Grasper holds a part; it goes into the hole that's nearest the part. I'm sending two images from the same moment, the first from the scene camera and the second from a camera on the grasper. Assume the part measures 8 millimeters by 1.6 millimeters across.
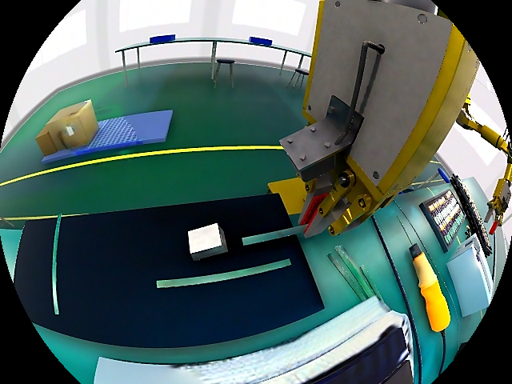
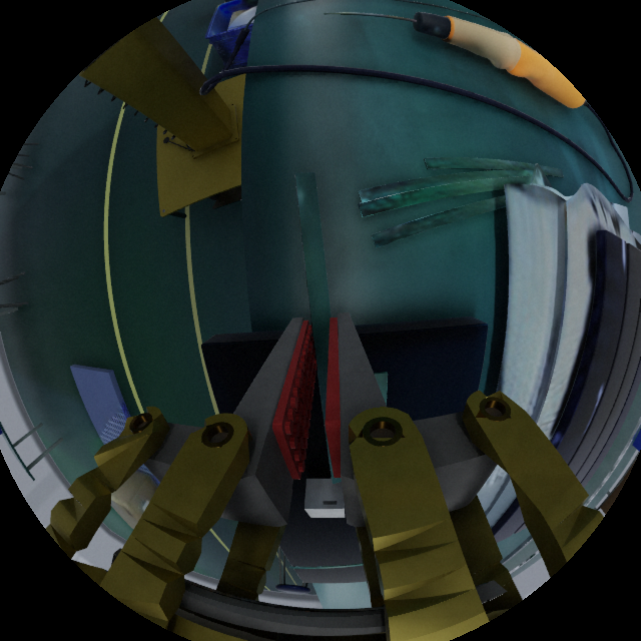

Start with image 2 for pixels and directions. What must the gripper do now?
Swing the part's back end 21 degrees towards the camera, pivoting on its leading end. Twist it 17 degrees clockwise, as seen from its back end. Move the part 8 mm left and 8 mm towards the camera. Then push it straight in.
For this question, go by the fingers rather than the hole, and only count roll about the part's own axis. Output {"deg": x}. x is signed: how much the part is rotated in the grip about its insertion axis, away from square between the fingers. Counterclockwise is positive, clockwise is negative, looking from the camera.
{"deg": 18}
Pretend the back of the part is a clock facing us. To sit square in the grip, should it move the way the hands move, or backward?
It should move the way the hands move, 18°.
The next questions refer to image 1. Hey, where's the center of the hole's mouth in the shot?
[221, 238]
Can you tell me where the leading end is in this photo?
[242, 241]
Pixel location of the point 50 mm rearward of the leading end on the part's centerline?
[285, 232]
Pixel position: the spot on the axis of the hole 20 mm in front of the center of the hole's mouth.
[240, 232]
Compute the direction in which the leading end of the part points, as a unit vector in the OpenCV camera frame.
[-0.93, 0.10, -0.35]
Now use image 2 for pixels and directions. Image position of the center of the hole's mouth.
[329, 502]
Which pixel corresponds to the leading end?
[339, 481]
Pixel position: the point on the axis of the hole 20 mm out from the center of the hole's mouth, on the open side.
[327, 494]
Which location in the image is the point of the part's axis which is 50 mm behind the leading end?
[331, 413]
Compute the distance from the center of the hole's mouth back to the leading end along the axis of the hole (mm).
19 mm
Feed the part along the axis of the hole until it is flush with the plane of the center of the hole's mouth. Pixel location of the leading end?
[339, 490]
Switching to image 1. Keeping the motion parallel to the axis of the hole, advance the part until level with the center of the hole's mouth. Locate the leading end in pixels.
[225, 246]
